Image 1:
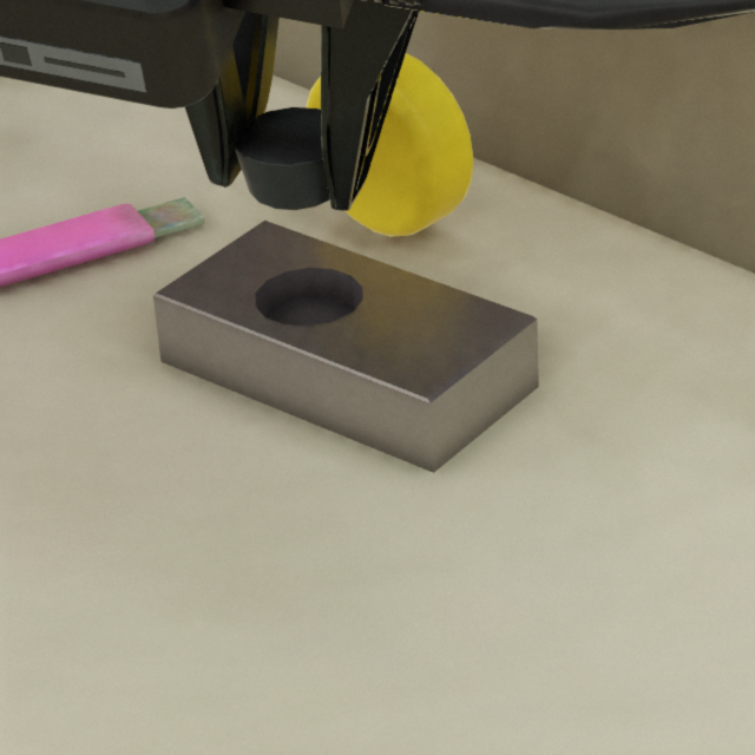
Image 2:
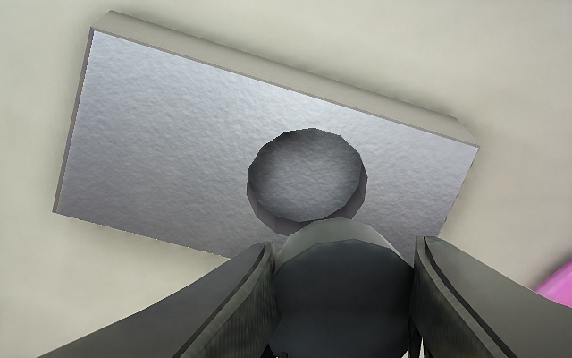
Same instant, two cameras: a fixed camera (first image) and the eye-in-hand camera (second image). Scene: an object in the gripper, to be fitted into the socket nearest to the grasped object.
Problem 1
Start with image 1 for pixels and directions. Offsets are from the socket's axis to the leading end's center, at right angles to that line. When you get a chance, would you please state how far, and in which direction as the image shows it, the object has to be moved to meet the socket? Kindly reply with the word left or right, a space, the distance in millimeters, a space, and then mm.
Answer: right 0.7 mm
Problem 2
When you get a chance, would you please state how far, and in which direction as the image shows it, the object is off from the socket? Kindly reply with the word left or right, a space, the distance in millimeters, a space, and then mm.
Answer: left 0.7 mm
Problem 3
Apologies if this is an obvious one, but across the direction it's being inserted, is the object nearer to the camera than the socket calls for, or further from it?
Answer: further
